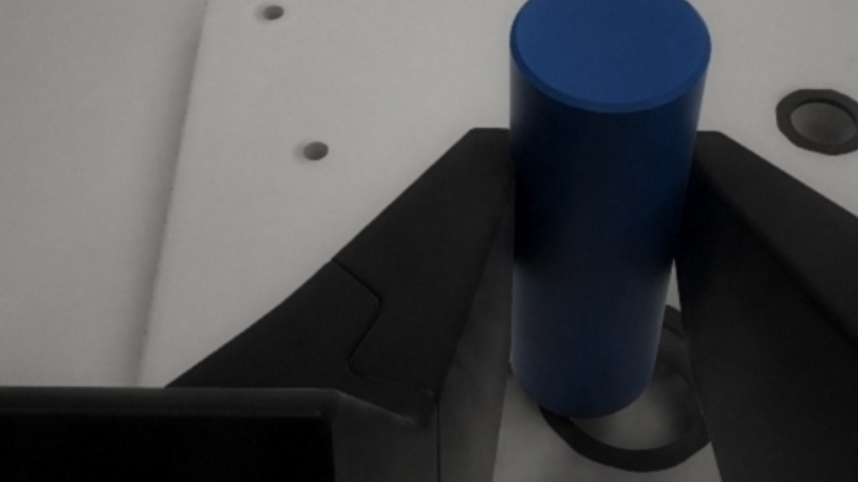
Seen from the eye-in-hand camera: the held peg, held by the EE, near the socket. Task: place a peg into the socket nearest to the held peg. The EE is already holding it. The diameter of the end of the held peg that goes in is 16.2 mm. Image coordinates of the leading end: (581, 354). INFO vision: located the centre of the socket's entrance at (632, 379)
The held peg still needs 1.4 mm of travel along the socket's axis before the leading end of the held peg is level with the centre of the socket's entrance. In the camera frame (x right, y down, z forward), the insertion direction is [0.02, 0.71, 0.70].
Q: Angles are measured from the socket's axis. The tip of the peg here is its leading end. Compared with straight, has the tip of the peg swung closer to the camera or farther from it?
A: farther
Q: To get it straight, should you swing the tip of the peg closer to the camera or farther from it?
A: closer
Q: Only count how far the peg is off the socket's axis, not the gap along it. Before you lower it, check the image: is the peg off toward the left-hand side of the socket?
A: Yes
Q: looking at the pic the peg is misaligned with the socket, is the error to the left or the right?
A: to the left
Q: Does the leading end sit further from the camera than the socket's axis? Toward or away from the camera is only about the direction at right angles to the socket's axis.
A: Yes
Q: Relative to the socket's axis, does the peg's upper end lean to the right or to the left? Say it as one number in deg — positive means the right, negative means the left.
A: 0.8
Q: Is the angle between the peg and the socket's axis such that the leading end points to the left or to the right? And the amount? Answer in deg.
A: Left, 0.8°
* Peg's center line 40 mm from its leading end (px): (601, 113)
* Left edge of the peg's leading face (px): (510, 345)
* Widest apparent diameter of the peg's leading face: 145 px
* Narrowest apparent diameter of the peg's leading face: 126 px
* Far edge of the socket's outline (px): (636, 315)
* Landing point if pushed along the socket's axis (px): (581, 361)
